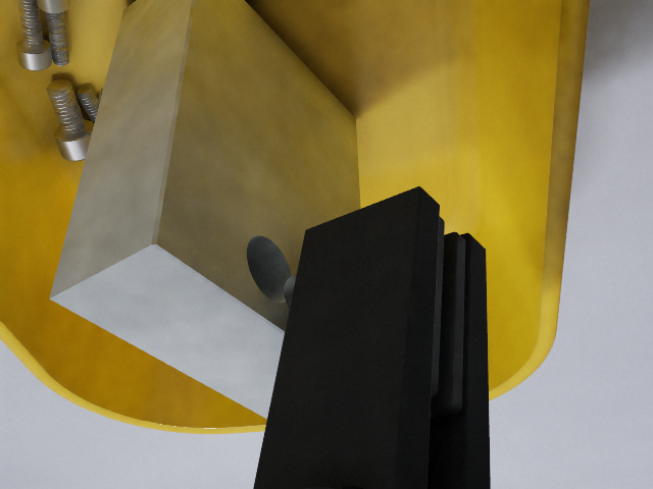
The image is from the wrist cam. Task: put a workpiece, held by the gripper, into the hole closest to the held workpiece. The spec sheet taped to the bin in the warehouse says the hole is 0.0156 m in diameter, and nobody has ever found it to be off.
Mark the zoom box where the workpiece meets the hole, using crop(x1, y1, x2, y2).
crop(200, 200, 410, 410)
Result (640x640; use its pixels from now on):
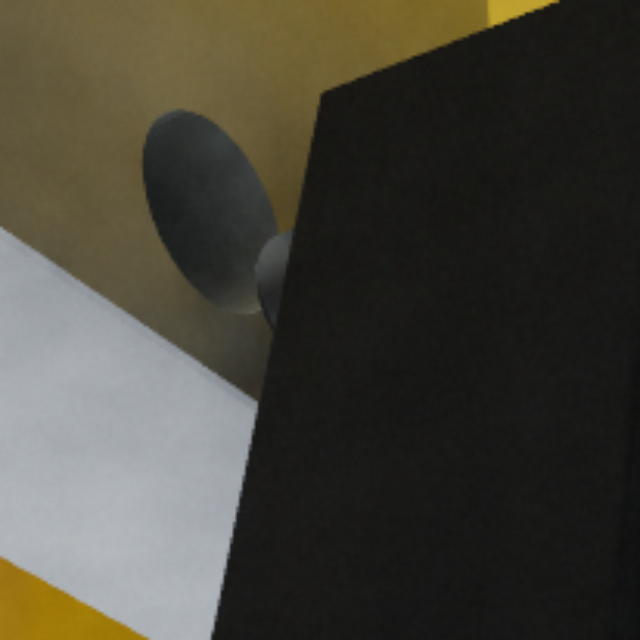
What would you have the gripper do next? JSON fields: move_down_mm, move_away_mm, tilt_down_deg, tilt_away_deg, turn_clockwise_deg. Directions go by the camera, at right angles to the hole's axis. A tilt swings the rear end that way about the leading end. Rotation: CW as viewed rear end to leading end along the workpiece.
{"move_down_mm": -8.2, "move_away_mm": -1.3, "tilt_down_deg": 0, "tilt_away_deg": 4, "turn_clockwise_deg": 0}
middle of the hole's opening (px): [214, 211]
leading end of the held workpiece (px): [296, 301]
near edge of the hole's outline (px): [158, 233]
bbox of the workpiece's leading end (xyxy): [251, 237, 339, 364]
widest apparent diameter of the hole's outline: 218 px
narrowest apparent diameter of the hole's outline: 114 px
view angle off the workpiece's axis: 55°
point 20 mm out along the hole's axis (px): [444, 104]
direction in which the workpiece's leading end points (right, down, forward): [-0.77, 0.37, 0.51]
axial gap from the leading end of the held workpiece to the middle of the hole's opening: 2.4 mm
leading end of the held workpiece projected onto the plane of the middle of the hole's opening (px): [269, 312]
